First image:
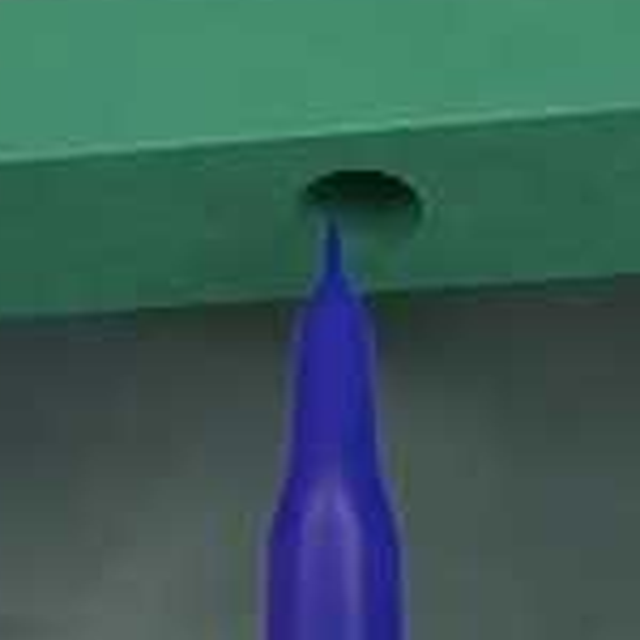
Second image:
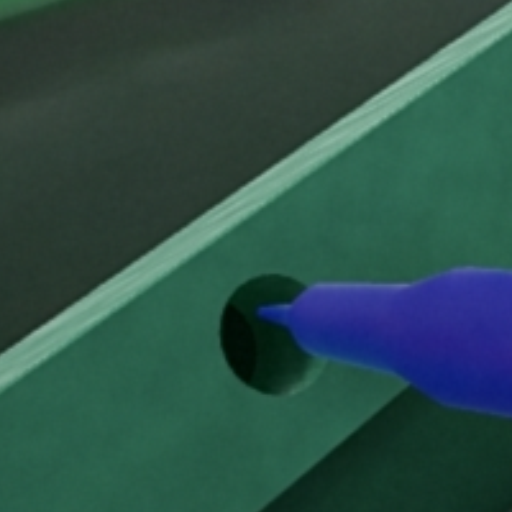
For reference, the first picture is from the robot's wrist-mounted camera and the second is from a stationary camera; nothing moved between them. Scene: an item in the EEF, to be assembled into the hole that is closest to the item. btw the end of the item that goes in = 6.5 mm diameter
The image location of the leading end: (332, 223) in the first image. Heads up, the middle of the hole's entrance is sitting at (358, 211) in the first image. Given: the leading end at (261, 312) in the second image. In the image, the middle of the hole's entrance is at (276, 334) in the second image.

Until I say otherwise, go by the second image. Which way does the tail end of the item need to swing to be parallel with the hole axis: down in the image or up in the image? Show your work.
Leading end at (261, 312)
20 mm back along its center line: (405, 330)
If it were straight, that would be at (380, 282)
The difference has a component of 52.6 px down in the image
At about 13.12 px/mm, that's 52.6 / 13.12 = 4.0 mm
Its tail end leans asin(4.0 / 20) = 12° that way, so its leading end points up in the image
Answer: up
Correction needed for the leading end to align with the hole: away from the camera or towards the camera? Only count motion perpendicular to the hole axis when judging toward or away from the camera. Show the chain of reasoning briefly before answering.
The second image: leading end at (261, 312), hole at (276, 334)
The first image: leading end at (332, 223), hole at (358, 211)
Let g be the gap along the axis, d the offset away from the second image's camera, and s the offset downward in the second image
s ≈ -2.2 mm
In the second image it looks -0.8 mm out along the axis: 0.46 g + 0.89 d + 0.01 s = -0.8
In the first image it looks 1.0 mm out along the axis: 0.77 g + 0.15 d + 0.62 s = 1.0
Solving: g = 3.6 mm, d = -2.7 mm
Answer: away
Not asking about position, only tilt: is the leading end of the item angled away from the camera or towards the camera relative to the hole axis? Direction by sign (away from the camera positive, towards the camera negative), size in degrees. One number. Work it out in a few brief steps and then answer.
Leading end at (261, 312)
20 mm back along its center line: (405, 330)
If it were straight, that would be at (380, 282)
The difference has a component of 15.6 px away from the camera
At about 11.24 px/mm, that's 15.6 / 11.24 = 1.4 mm
Its tail end leans asin(1.4 / 20) = 4° that way, so its leading end points towards the camera
Answer: -4
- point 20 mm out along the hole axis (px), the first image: (355, 412)
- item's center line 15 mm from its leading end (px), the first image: (332, 395)
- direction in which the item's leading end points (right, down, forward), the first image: [0.00, -0.92, 0.39]
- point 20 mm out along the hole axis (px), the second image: (393, 308)
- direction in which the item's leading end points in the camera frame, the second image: [-0.71, -0.09, 0.70]
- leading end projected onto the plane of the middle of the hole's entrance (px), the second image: (243, 316)
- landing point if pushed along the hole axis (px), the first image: (333, 189)
